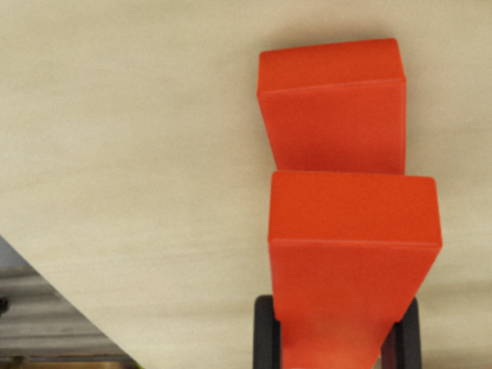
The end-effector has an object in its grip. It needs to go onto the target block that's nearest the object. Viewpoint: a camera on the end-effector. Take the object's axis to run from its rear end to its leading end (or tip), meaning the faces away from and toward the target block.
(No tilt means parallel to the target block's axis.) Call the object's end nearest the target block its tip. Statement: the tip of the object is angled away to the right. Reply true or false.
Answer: true

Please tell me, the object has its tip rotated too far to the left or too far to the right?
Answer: Too far to the right.

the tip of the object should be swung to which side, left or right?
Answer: left

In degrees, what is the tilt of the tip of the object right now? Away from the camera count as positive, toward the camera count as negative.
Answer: -5.3°

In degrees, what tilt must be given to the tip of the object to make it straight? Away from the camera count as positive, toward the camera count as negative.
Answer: +5.3°

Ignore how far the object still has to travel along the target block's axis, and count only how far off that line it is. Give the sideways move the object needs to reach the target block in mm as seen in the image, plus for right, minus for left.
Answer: +3.6 mm

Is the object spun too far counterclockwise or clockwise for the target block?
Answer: Clockwise

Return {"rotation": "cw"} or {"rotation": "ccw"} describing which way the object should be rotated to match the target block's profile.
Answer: {"rotation": "ccw"}

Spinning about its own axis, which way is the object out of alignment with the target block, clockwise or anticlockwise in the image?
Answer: It's out clockwise.

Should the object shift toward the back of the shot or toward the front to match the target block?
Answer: Toward the front
